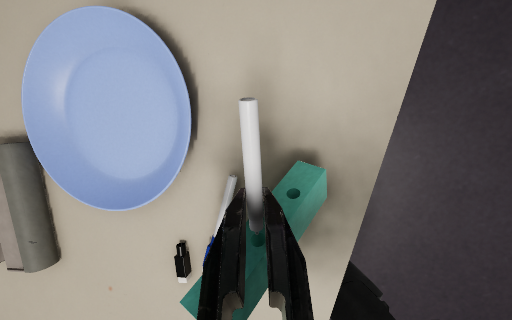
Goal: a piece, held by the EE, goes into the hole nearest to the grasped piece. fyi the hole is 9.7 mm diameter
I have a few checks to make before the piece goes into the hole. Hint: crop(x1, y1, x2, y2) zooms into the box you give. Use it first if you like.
crop(220, 160, 320, 260)
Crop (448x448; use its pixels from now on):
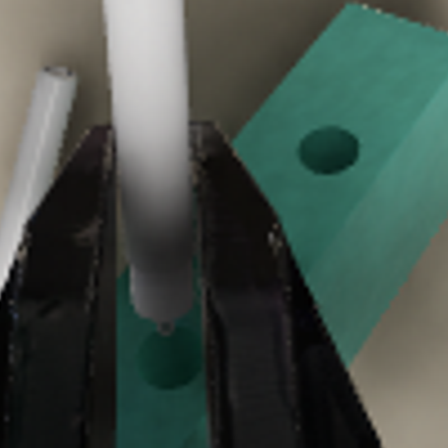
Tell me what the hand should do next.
Tilt the piece's rear end 12° to the left and 11° nearer to the camera, pivoting on its leading end. Shift the piece 2 mm further from the camera. Then guide it straight in.
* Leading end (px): (165, 333)
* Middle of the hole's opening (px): (170, 356)
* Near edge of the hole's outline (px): (181, 386)
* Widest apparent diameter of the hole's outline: 72 px
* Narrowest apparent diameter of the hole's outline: 62 px
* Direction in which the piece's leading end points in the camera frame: [0.05, 0.89, 0.45]
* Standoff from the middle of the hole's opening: 9 mm
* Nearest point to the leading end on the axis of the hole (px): (157, 319)
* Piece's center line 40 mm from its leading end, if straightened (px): (90, 126)
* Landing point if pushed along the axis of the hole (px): (179, 370)
